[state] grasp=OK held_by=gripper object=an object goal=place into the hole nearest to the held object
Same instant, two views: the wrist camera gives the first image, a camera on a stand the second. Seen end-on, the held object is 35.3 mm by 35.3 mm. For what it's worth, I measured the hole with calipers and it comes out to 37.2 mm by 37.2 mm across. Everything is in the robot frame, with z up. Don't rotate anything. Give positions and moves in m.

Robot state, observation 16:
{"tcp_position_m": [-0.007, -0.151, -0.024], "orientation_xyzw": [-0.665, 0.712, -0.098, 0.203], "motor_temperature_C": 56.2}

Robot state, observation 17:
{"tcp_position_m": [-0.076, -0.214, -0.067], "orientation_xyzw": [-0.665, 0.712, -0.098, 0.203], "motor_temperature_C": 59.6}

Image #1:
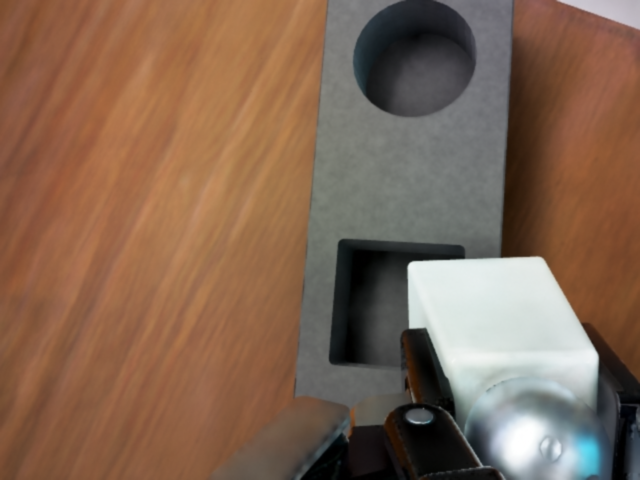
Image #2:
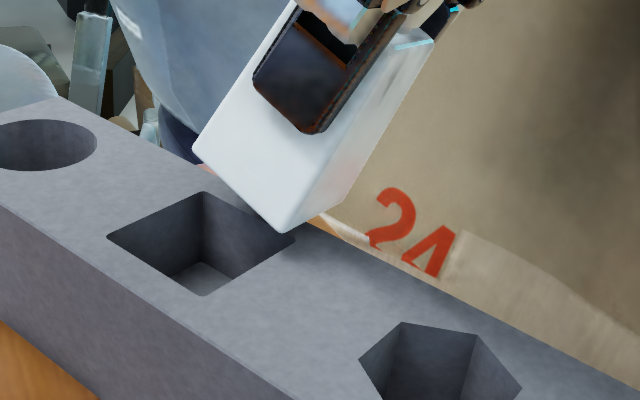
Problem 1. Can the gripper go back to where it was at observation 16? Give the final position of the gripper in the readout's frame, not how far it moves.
[-0.007, -0.151, -0.024]

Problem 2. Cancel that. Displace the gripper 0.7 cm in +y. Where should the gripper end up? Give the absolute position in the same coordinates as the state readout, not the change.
[-0.076, -0.207, -0.067]
